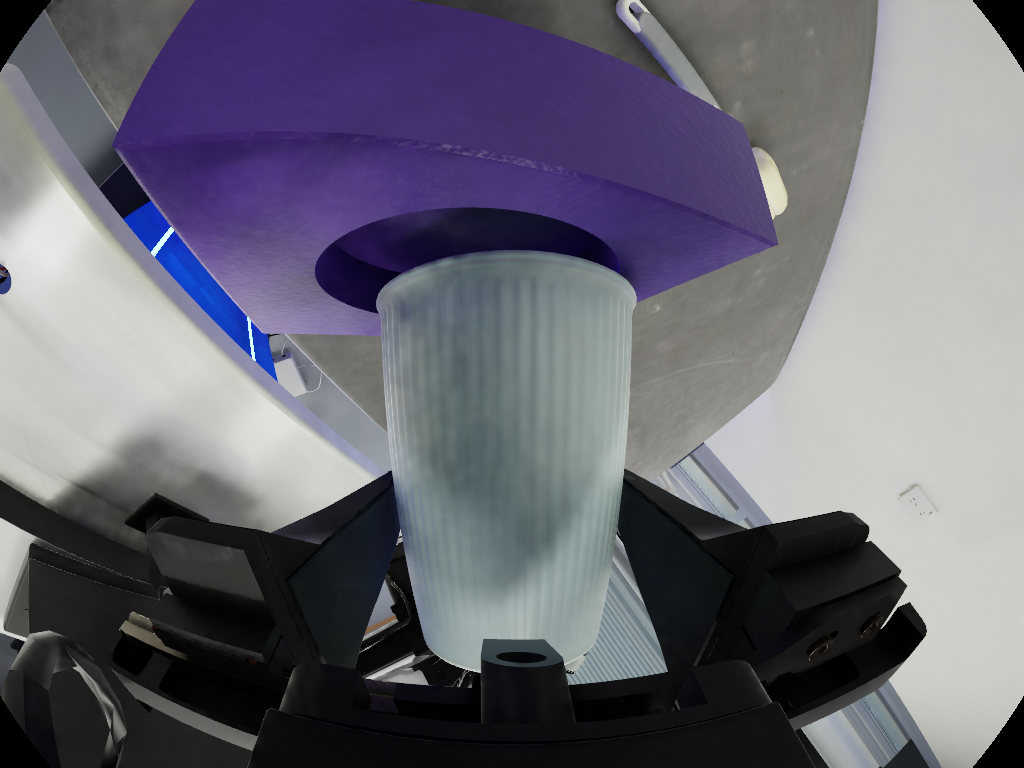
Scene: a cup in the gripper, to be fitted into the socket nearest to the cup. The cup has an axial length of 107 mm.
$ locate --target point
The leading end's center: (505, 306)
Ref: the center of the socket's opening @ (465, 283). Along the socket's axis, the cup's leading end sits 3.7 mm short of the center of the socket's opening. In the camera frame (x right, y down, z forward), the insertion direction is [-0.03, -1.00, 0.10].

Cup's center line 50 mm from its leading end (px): (507, 464)
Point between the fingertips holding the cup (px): (506, 484)
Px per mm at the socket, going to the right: 3.4
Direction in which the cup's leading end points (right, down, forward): [-0.02, -0.99, 0.15]
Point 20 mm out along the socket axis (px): (466, 350)
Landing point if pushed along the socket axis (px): (504, 296)

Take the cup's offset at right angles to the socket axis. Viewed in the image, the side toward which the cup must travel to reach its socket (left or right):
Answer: Left

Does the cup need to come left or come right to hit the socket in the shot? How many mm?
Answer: Left, 12 mm

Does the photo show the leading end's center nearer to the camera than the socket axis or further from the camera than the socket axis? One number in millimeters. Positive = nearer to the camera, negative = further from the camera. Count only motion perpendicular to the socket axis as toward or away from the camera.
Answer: -13

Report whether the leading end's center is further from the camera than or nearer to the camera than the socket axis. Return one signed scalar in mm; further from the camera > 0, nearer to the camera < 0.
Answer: 13

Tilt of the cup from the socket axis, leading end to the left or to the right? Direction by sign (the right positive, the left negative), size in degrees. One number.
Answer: 1

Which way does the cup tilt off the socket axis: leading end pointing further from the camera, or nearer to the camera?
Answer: Further

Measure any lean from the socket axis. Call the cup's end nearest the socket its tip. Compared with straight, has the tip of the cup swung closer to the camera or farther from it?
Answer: farther
